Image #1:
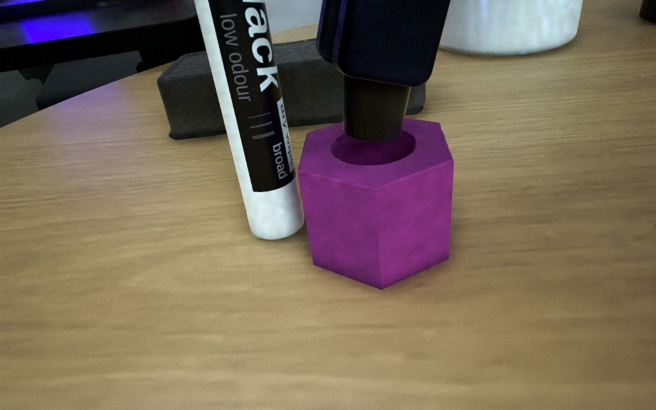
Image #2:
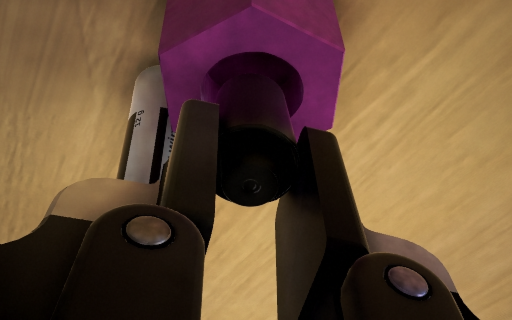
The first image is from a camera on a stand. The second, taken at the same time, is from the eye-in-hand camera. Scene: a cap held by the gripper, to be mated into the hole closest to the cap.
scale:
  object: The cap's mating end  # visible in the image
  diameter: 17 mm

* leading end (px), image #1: (372, 132)
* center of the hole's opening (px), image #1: (373, 144)
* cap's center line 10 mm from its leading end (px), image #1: (375, 95)
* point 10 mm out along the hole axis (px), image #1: (370, 109)
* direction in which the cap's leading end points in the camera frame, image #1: [-0.05, 0.88, 0.47]
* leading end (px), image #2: (250, 103)
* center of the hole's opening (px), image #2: (252, 94)
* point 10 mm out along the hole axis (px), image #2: (253, 126)
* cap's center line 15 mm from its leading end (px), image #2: (250, 143)
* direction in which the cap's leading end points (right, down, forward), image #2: [-0.01, -0.61, 0.80]
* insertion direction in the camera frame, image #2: [-0.03, -0.74, 0.67]
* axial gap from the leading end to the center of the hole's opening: 3 mm
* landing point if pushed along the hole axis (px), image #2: (250, 94)
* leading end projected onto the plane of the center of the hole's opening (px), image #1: (372, 143)
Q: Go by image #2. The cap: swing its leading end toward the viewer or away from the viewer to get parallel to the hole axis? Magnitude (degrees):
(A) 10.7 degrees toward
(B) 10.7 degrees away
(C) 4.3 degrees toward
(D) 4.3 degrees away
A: A
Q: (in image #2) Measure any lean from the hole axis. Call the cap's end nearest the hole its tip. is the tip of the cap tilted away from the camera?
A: yes
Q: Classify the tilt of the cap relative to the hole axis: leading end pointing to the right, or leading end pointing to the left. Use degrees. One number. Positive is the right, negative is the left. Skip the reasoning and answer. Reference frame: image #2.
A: 0.9
